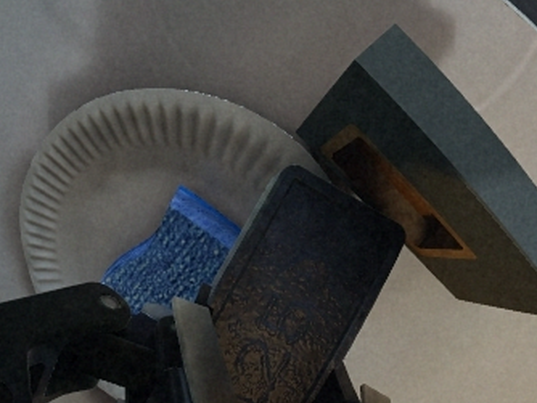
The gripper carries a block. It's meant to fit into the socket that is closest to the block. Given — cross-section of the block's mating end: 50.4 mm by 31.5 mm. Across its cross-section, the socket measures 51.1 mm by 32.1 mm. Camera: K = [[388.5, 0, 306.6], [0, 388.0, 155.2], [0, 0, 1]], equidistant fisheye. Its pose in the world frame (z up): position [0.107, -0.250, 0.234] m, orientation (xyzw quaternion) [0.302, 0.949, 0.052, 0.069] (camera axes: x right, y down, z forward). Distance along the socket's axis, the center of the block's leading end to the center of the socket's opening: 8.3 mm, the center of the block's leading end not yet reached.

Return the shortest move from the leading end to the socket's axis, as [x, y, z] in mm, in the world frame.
[-9.2, 10.0, 14.7]
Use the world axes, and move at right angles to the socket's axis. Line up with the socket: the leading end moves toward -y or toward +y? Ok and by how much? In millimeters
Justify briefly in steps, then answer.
Move to the right ≈ 14.7 mm, along [-0.25, 0.95, 0.20]
Move further from the camera ≈ -13.5 mm, along [0.41, 0.29, -0.87]
y: 14.7 × 0.95 + -13.5 × 0.29 = 10.0 mm
So: 10.0 mm +y
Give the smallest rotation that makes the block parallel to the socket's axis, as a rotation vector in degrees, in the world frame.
[7, -1, -14]
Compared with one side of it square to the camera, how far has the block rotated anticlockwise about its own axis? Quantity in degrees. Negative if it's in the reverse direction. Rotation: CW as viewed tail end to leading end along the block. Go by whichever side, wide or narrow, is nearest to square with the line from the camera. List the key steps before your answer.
Across its leading end, its midline runs from [286, 166] to [390, 227]
Square to the camera, that would run from [285, 169] to [395, 227]
So it's rolled about 14° clockwise
So: -14
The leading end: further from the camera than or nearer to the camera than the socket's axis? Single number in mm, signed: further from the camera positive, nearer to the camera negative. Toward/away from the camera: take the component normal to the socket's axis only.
+13.5
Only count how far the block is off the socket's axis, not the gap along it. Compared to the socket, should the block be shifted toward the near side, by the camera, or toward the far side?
Toward the near side, 13.5 mm.
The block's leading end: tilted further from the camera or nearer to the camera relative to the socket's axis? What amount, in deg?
6° nearer
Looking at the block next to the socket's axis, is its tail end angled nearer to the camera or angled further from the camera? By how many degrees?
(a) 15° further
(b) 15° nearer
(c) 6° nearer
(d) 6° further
d
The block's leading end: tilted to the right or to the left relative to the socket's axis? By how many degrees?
15° left
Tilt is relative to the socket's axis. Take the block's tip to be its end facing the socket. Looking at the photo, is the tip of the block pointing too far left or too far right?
It's pointing too far left.
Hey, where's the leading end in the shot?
[340, 198]
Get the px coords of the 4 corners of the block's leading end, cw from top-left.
[280, 171], [294, 160], [408, 228], [375, 227]
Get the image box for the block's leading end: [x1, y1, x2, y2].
[280, 160, 408, 228]
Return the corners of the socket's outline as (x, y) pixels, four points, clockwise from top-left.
[329, 156], [359, 135], [465, 250], [417, 248]
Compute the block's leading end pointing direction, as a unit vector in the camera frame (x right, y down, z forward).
[0.48, -0.84, 0.25]
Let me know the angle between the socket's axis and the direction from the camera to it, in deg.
69
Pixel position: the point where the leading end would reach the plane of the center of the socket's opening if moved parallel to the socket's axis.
[354, 183]
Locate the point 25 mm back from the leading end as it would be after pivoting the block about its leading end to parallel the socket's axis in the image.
[294, 247]
